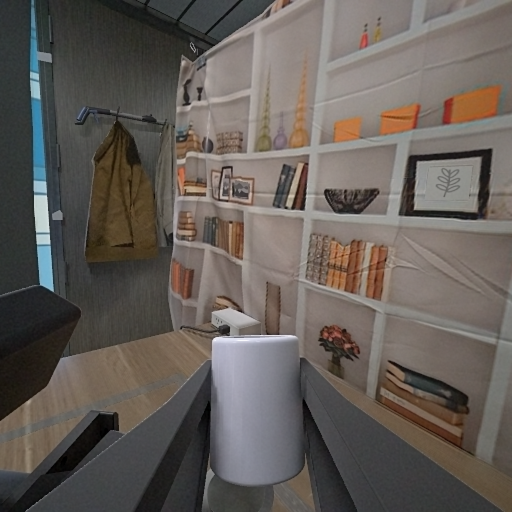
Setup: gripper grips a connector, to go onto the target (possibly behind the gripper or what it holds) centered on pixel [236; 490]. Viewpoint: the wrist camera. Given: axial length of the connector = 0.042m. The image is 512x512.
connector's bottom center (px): (257, 461)
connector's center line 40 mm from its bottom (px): (255, 342)
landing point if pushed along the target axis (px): (256, 482)
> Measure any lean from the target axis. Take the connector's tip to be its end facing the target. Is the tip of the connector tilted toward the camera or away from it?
toward
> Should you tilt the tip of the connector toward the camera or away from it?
away
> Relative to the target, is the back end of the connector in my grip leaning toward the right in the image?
No
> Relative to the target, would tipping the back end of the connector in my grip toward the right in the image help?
Yes
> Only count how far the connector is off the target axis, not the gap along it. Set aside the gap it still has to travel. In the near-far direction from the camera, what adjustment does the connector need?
Move it nearer the camera.
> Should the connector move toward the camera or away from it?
toward
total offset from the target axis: 7.5 mm
